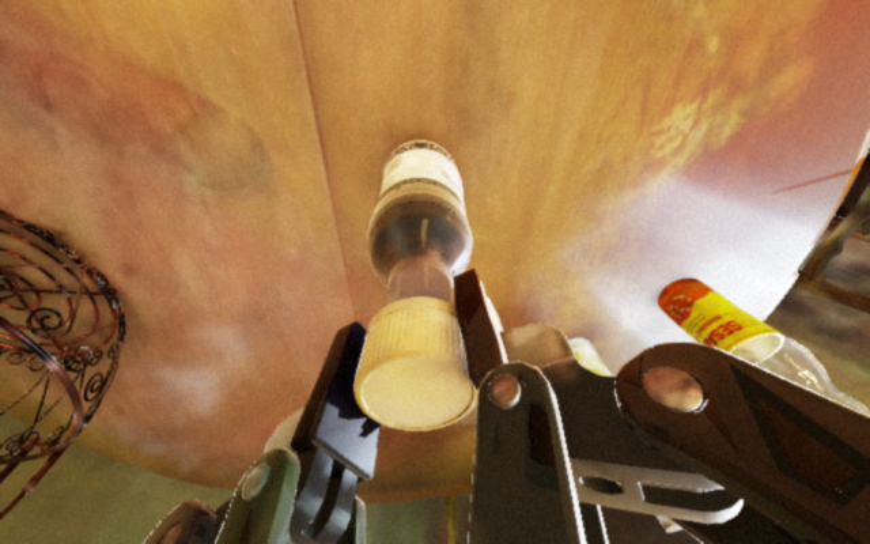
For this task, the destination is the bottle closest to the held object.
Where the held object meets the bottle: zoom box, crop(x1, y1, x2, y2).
crop(330, 230, 530, 430)
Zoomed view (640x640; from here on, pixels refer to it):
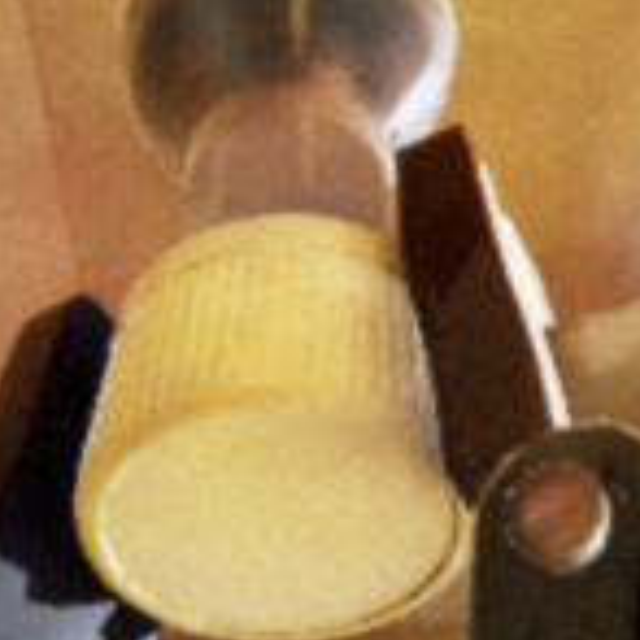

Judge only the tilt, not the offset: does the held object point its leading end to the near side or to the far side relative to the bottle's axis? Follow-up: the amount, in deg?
Far side, 1°

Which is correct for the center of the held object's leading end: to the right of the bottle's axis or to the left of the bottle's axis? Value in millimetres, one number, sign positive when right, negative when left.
-2

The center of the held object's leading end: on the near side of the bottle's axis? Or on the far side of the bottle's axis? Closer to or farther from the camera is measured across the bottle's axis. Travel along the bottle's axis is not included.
Near side

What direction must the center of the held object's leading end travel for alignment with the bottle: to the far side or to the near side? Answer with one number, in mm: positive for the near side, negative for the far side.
-2

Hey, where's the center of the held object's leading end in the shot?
(288, 352)

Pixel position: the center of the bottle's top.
(302, 286)

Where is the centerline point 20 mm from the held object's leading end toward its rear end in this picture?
(287, 538)

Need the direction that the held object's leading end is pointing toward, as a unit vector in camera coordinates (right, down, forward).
[-0.04, -0.51, 0.86]

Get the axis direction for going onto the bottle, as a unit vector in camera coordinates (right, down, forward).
[-0.05, -0.53, 0.85]

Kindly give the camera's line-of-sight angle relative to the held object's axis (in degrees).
45°

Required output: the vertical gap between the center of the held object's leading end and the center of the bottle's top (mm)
12 mm

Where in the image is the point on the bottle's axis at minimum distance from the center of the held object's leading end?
(305, 366)

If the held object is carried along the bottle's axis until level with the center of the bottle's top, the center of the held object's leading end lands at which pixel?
(287, 273)

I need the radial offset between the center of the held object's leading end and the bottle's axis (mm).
3 mm
